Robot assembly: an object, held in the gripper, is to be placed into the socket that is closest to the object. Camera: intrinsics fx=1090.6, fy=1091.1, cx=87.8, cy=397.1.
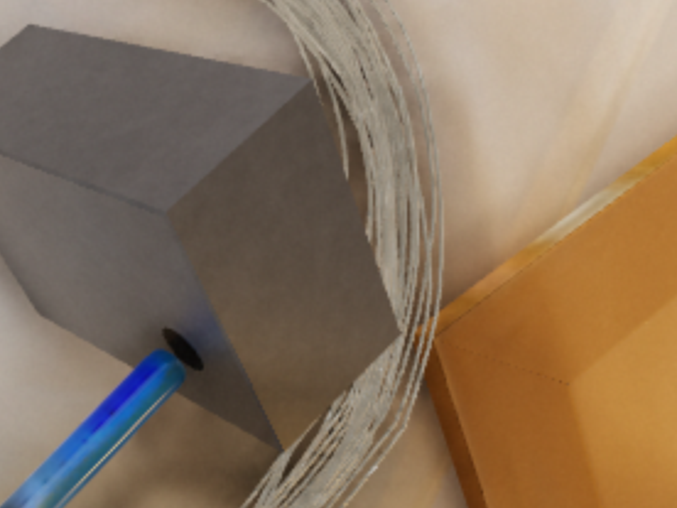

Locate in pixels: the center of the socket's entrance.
(182, 349)
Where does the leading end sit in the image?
(174, 359)
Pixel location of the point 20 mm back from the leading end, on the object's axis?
(105, 430)
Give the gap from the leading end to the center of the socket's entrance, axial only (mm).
1 mm
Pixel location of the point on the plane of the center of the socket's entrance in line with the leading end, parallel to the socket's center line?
(179, 355)
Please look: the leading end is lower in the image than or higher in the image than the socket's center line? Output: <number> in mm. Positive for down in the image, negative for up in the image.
0
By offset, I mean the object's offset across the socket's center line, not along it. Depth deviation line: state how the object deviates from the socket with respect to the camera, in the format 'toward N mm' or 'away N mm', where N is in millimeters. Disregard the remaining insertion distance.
away 4 mm
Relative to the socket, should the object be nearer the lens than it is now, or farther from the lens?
Nearer
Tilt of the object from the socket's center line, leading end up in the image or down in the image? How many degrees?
Up, 2 degrees
